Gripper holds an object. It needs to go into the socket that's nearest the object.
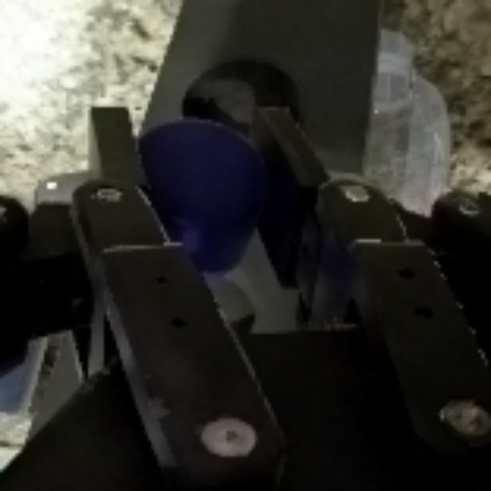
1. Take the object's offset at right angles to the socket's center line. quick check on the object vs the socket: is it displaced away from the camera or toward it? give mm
away from the camera, 3.5 mm
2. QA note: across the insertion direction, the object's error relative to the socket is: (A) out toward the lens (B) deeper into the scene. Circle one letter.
B
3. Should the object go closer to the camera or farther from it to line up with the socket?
Closer
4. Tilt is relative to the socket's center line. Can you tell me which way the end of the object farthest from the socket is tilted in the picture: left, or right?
Right
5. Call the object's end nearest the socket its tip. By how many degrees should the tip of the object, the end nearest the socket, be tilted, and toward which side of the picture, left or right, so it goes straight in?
18° to the right
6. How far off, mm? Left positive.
-4.8 mm
